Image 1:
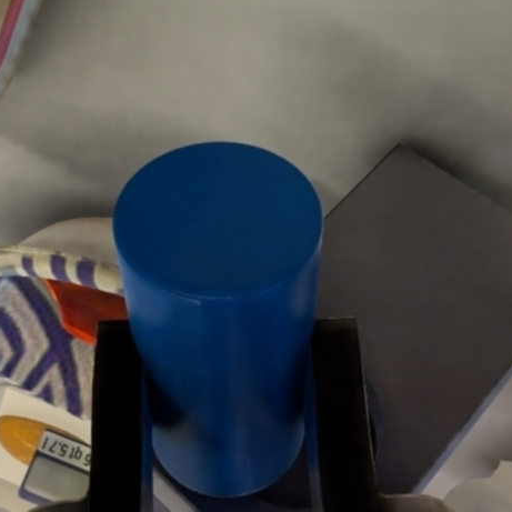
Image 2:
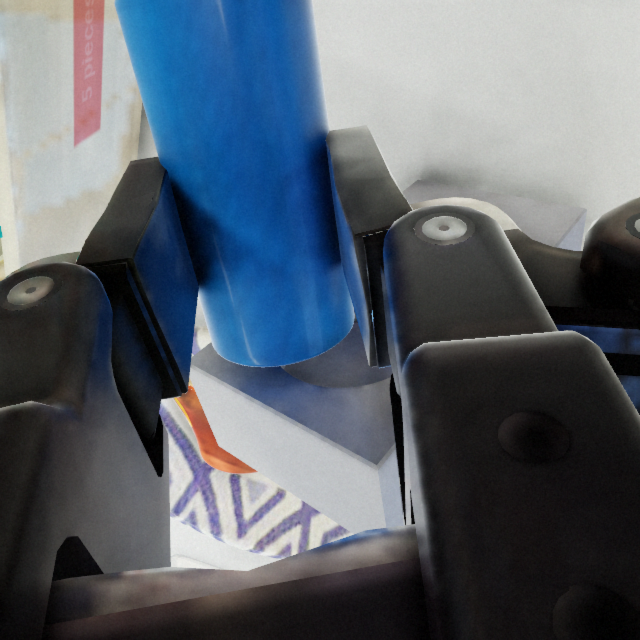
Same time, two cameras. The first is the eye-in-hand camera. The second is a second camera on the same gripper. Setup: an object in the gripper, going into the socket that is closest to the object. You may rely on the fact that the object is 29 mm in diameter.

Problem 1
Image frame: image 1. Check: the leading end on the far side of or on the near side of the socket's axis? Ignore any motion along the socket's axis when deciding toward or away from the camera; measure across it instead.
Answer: Near side
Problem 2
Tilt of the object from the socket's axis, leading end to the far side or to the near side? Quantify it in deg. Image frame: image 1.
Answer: Near side, 9°
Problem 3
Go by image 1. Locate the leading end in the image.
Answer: x=226, y=423
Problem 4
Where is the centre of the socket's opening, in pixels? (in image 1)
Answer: x=295, y=418
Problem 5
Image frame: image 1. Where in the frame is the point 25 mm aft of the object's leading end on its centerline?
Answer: x=223, y=351
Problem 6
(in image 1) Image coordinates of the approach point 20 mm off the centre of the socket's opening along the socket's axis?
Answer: x=298, y=379
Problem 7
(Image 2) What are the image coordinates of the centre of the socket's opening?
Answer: x=349, y=330
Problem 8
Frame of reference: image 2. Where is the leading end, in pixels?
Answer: x=283, y=327
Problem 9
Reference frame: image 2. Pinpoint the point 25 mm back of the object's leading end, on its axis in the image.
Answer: x=258, y=208
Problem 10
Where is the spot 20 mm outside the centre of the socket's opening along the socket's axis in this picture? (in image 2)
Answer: x=336, y=249
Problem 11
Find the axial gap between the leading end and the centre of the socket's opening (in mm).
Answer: 6 mm
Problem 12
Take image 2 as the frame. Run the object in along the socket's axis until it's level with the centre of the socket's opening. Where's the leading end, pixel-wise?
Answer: x=289, y=348
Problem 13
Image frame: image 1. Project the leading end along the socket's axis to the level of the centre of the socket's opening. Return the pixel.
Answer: x=228, y=433
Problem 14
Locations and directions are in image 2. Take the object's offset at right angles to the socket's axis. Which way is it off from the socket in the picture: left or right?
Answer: Left
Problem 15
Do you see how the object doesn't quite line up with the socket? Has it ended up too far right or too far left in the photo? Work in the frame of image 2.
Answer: It's ended up too far left.
